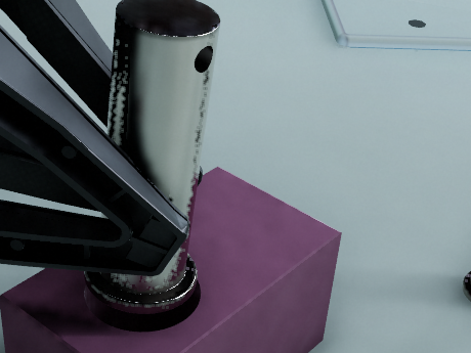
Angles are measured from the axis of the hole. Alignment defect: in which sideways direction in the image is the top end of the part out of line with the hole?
Right
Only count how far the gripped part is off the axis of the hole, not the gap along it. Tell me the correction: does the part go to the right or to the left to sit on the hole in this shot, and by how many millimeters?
To the right, 0.6 millimeters
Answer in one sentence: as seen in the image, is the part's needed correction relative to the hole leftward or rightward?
Its needed correction is rightward.
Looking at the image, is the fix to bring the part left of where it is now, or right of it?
The fix is to bring it right.
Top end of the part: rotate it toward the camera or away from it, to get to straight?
Toward
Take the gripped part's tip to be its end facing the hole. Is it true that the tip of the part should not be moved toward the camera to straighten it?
Yes
